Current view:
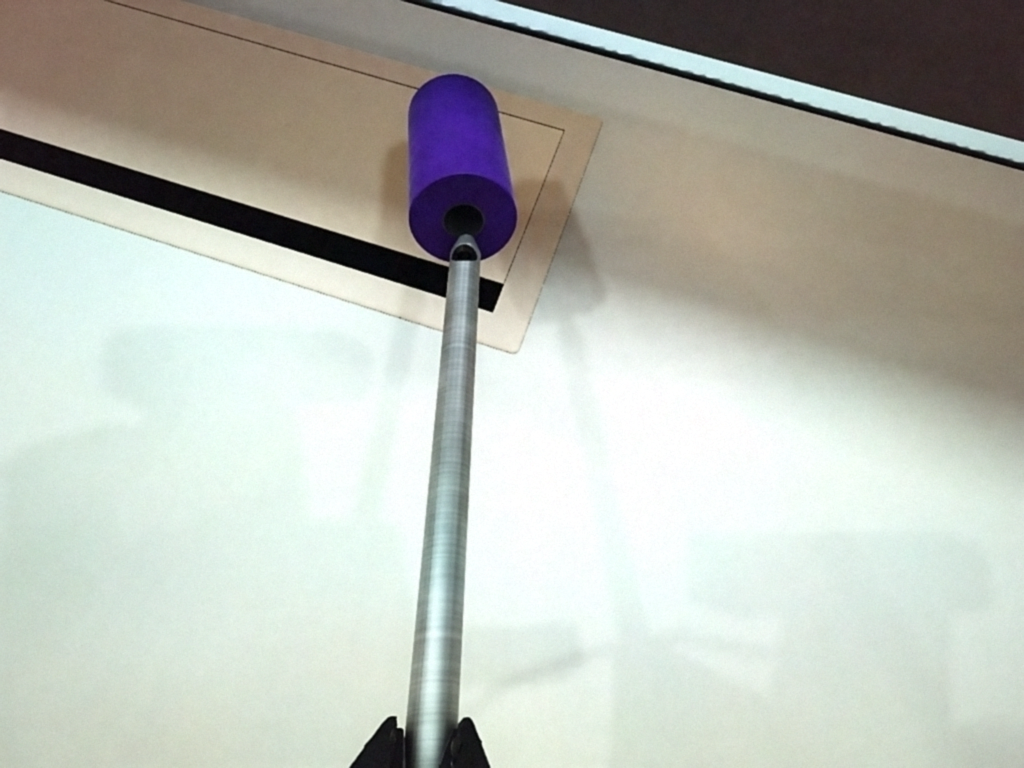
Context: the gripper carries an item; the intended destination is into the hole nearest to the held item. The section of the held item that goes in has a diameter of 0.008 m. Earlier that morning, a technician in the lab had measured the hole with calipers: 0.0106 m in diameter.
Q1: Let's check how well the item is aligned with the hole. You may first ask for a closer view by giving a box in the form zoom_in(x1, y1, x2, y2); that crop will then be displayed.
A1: zoom_in(410, 180, 550, 320)
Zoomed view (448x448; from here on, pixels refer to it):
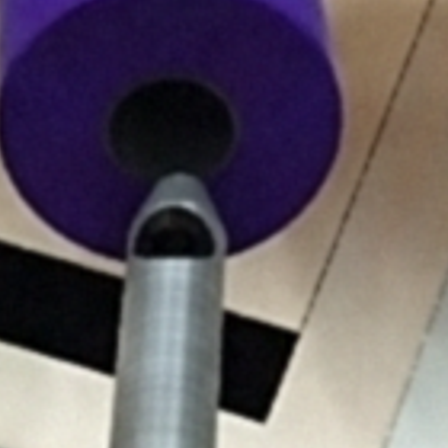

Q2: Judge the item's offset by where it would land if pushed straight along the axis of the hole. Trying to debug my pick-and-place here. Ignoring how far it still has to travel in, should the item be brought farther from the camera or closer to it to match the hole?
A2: Closer

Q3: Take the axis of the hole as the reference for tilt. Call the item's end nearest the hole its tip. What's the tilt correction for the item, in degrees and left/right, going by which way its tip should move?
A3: 6.0° left

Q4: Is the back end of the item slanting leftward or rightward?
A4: It slants leftward.

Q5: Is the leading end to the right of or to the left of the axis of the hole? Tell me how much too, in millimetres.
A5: right, 0.3 mm

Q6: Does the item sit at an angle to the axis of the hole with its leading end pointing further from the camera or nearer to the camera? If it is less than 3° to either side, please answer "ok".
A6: ok

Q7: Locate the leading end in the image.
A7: [180, 193]

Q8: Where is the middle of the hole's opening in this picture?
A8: [171, 132]

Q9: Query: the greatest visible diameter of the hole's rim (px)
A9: 125 px

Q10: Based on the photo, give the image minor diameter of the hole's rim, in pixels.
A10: 104 px

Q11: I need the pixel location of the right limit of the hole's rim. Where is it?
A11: [233, 127]

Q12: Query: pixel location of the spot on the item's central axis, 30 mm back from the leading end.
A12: [162, 444]

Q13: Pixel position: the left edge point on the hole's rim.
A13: [109, 137]

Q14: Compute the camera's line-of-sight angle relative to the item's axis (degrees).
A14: 37.8°

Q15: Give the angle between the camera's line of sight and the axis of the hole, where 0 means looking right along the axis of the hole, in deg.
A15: 35.5°

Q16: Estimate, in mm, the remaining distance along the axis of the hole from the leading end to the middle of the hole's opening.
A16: 5.4 mm

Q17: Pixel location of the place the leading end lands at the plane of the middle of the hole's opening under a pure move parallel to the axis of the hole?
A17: [176, 154]
